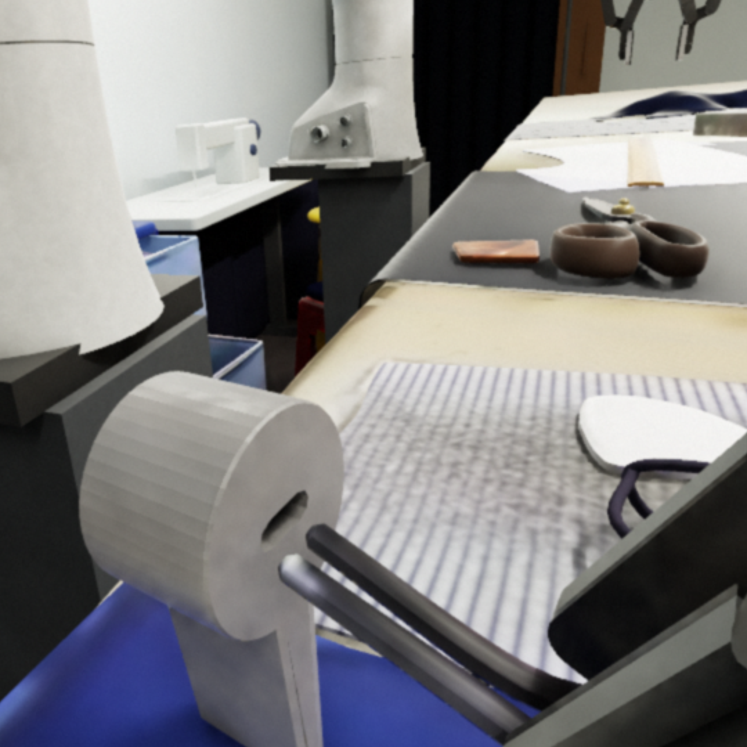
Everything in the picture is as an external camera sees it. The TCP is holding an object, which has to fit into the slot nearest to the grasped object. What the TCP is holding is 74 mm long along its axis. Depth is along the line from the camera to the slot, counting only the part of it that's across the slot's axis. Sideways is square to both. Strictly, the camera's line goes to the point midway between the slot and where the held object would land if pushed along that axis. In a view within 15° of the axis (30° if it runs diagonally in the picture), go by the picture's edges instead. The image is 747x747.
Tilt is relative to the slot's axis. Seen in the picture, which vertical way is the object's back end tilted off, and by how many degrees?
Down, 15°
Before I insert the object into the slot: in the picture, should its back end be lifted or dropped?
Lifted
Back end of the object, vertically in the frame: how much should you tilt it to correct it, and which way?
15°, up
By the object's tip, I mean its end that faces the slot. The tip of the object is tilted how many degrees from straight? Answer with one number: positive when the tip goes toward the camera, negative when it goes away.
+14°
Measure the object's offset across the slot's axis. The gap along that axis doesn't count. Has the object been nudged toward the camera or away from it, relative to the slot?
Toward it
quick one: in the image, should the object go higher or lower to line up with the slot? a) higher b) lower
a
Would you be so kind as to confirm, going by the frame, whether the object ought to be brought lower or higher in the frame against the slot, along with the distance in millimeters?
Higher, 2.9 mm
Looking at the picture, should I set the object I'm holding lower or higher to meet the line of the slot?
higher
